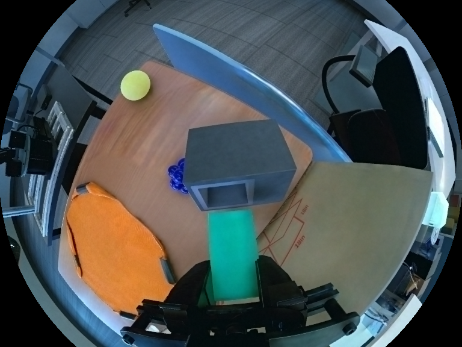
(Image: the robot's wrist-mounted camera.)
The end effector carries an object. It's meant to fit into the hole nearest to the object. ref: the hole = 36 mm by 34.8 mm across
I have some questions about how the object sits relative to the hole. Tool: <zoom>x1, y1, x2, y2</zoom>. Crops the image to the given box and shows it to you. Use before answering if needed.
<zoom>140, 110, 340, 310</zoom>
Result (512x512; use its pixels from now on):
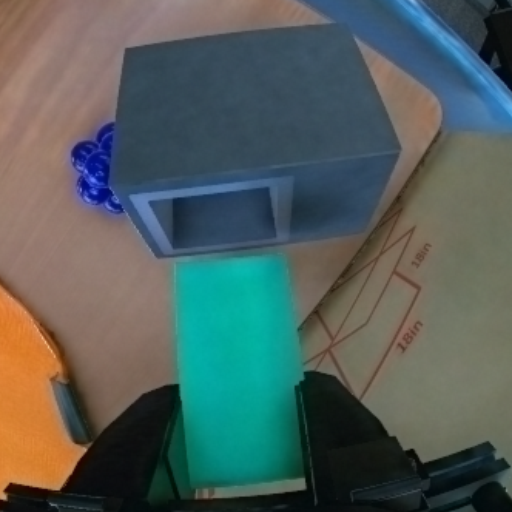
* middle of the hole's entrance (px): [219, 221]
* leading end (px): [230, 276]
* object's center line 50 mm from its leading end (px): [246, 444]
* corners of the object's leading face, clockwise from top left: [174, 260], [284, 252], [275, 288], [185, 295]
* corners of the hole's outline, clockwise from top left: [147, 200], [278, 185], [276, 237], [173, 249]
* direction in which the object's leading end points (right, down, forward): [-0.09, -0.79, 0.61]
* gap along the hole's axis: 16 mm
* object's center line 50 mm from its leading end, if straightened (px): [246, 443]
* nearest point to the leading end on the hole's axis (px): [223, 270]
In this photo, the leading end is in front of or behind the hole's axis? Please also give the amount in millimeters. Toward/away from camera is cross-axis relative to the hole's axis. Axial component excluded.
behind, 6 mm
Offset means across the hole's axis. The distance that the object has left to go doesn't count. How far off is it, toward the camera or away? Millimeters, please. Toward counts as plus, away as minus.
-6 mm
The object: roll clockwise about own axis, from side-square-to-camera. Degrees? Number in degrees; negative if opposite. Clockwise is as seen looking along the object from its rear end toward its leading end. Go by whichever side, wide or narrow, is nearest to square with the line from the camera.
2
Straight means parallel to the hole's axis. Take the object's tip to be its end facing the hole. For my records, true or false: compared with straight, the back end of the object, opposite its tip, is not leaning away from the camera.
True
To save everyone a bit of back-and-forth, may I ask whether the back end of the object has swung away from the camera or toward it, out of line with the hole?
Toward
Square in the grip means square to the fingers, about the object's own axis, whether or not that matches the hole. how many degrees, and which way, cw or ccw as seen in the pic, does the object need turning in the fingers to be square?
8° ccw
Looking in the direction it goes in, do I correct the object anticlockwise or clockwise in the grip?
anticlockwise
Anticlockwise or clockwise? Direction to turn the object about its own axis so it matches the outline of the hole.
anticlockwise
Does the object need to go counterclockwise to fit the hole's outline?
Yes
